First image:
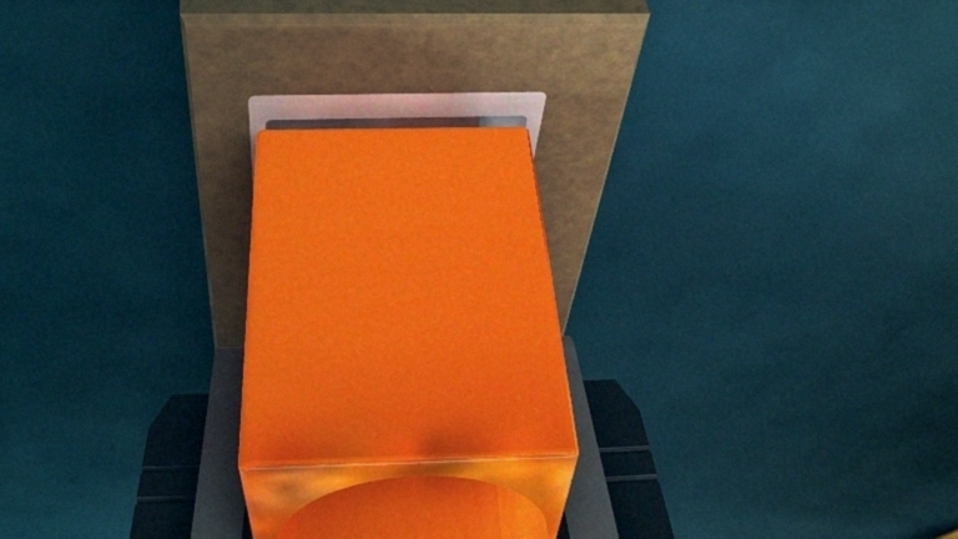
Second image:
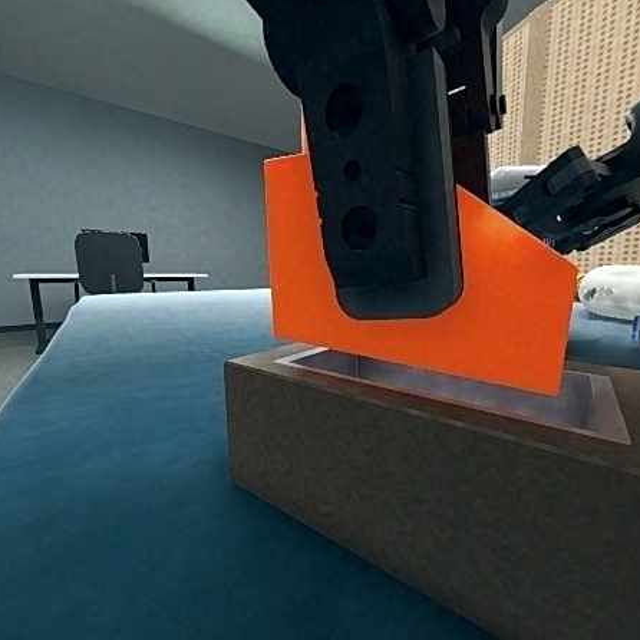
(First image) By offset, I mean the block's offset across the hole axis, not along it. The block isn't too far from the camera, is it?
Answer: No, it isn't.

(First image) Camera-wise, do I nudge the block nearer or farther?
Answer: farther

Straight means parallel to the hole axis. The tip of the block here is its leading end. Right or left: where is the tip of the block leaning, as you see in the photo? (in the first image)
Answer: right

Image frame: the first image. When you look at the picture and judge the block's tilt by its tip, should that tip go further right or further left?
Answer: The tip should go further left.

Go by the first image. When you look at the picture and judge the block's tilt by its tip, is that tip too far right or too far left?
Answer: The tip is too far right.

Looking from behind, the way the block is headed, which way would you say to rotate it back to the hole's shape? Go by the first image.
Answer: Clockwise.

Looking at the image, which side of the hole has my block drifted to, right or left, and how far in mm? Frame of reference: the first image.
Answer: Right, 0.8 mm

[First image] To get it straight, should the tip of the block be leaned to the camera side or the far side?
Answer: Lean it 2.1° to the far side.
